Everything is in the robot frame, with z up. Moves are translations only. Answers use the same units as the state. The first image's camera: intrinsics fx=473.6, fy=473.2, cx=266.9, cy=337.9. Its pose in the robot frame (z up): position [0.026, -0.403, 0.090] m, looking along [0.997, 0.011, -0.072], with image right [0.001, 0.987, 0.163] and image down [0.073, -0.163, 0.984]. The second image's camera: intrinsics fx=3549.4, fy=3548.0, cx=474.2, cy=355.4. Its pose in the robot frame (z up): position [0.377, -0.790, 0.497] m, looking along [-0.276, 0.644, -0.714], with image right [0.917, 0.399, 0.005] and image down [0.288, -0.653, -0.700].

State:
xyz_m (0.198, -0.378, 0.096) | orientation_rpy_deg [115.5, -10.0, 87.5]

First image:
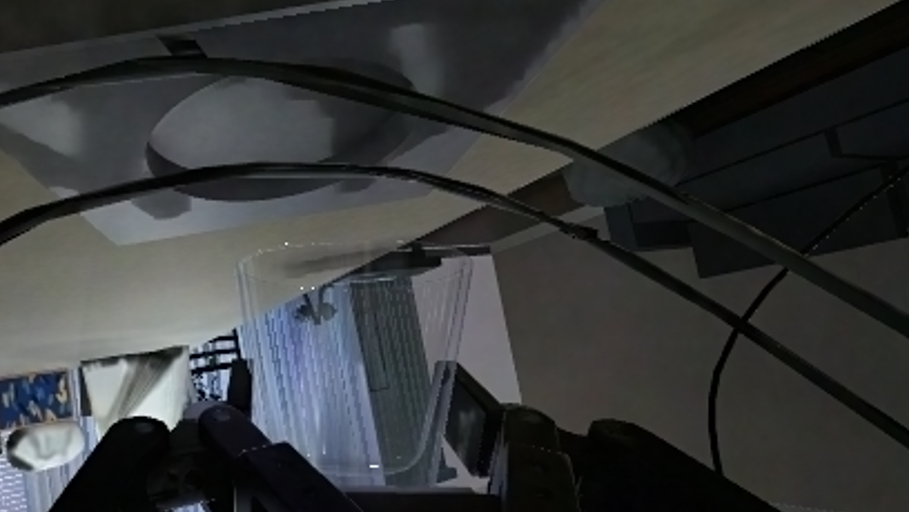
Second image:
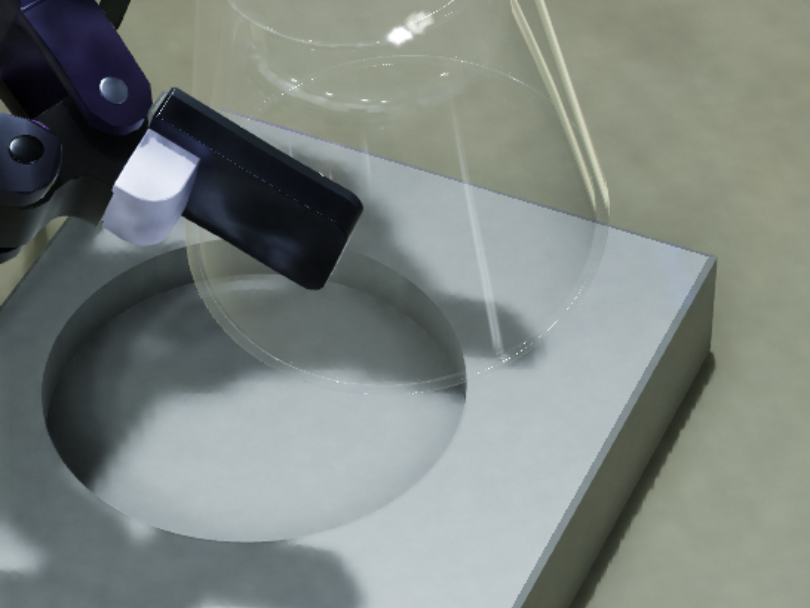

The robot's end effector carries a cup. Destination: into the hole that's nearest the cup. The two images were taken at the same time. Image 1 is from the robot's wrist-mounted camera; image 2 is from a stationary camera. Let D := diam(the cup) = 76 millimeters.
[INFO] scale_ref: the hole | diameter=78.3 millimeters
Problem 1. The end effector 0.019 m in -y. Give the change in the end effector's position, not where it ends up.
(0.000, -0.019, 0.000)

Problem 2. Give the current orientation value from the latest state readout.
[115.5, -10.0, 87.5]
